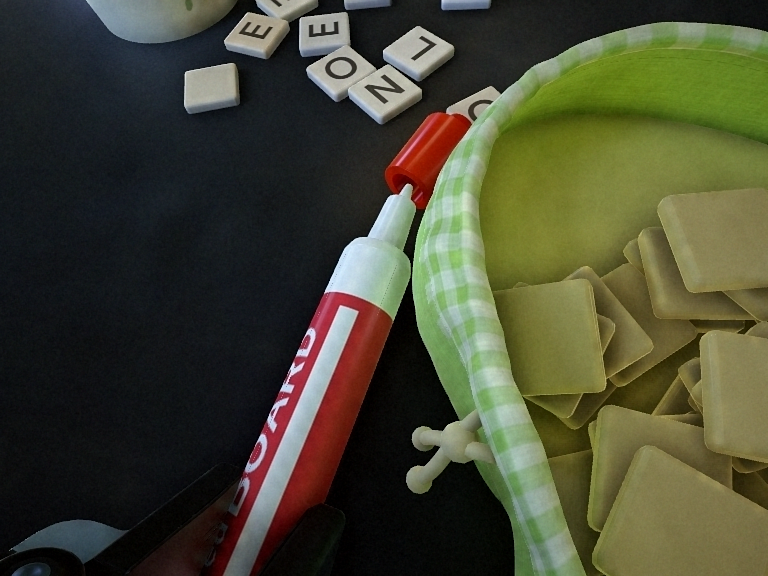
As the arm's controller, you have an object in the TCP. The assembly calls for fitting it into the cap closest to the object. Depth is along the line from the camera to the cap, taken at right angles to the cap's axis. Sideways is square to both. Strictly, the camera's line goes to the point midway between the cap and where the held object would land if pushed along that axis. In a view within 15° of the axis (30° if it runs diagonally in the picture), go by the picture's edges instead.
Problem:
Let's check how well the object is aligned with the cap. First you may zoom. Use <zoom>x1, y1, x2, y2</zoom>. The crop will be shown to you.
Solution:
<zoom>300, 120, 470, 290</zoom>
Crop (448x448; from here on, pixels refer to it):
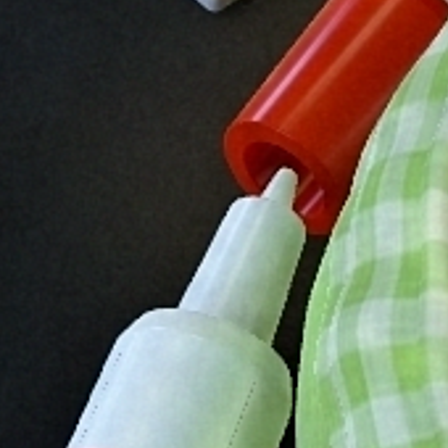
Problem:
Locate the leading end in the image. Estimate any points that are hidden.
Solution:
[288, 172]
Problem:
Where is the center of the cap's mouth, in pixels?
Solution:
[283, 180]
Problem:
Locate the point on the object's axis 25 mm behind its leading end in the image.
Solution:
[202, 379]
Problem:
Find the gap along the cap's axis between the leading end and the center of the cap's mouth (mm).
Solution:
3.0 mm
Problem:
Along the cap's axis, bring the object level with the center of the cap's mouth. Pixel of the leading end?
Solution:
[305, 153]
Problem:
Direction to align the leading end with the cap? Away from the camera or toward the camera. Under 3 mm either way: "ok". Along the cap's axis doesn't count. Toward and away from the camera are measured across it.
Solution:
away
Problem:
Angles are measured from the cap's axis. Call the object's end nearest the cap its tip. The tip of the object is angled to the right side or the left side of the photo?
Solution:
It is angled to the left side.
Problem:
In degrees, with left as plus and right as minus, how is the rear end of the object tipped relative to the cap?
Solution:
-15°
